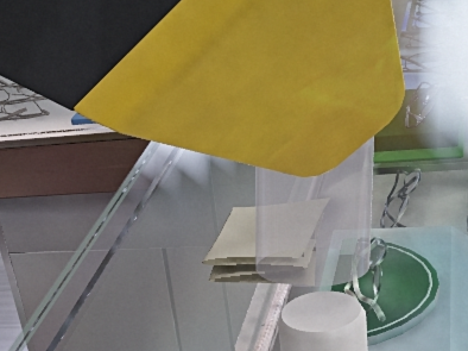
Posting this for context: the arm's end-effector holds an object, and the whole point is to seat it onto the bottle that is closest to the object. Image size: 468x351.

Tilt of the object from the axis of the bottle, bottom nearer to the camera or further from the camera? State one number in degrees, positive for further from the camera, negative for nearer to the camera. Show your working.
Bottom at (312, 266)
10 mm back along its center line: (313, 198)
If it were straight, that would be at (307, 202)
The difference has a component of 3.4 px further from the camera
At about 2.89 px/mm, that's 3.4 / 2.89 = 1.2 mm
Its upper end leans asin(1.2 / 10) = 7° that way, so its bottom points nearer to the camera
Answer: -7
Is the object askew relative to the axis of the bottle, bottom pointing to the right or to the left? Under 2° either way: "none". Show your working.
Bottom at (312, 266)
10 mm back along its center line: (313, 198)
If it were straight, that would be at (307, 202)
The difference has a component of 6.3 px to the right
At about 7.23 px/mm, that's 6.3 / 7.23 = 0.9 mm
Its upper end leans asin(0.9 / 10) = 5° that way, so its bottom points to the left
Answer: left
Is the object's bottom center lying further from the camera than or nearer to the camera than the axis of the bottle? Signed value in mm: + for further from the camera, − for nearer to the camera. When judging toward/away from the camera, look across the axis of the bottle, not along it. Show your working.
Bottom at (312, 266), bottle at (320, 310)
Gap along the axis ≈ 5.1 mm
Pushed straight on, it lands at (314, 297)
Its miss has a component of 13.7 px further from the camera
Scale that way ≈ 3.34 px/mm
Offset = 13.7 / 3.34 = 4.1 mm
Answer: +4.1
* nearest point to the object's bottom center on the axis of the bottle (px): (318, 278)
